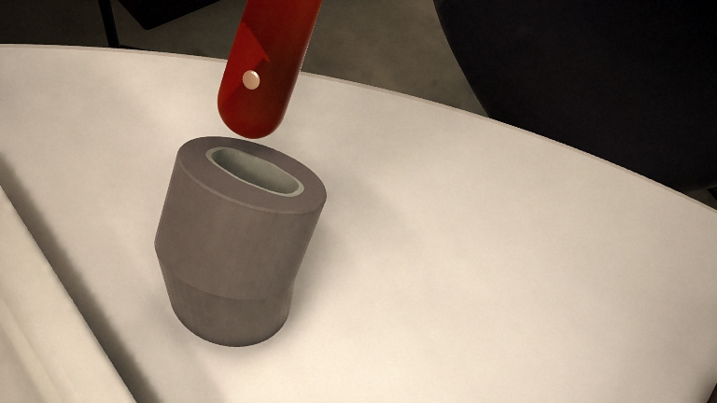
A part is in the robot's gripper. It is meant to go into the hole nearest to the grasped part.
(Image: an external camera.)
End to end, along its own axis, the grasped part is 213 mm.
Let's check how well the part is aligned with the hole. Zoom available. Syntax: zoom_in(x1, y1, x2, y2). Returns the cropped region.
zoom_in(60, 0, 380, 320)
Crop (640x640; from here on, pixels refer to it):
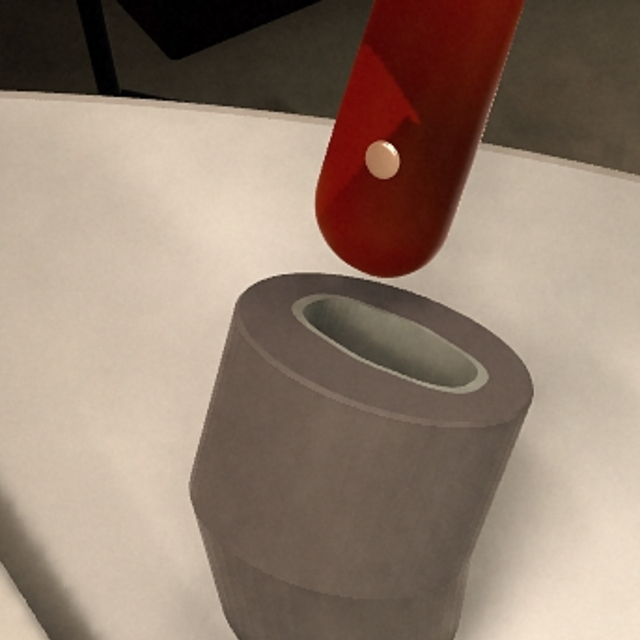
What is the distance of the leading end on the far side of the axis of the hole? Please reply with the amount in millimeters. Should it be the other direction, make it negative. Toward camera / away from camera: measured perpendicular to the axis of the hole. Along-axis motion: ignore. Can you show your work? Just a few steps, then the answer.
Leading end at (363, 269), hole at (391, 341)
Gap along the axis ≈ 4.3 mm
Pushed straight in, it lands at (354, 299)
Its miss has a component of 29.4 px away from the camera
Scale that way ≈ 3.02 px/mm
Offset = 29.4 / 3.02 = 9.7 mm
So: 9.7
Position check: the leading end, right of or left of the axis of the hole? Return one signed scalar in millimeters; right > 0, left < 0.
-6.0
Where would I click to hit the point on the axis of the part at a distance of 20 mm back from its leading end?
(409, 125)
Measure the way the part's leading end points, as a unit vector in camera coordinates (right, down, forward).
[-0.36, 0.84, 0.39]
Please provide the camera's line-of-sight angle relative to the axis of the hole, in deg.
66
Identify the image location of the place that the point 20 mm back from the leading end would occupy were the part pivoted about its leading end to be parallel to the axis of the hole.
(408, 124)
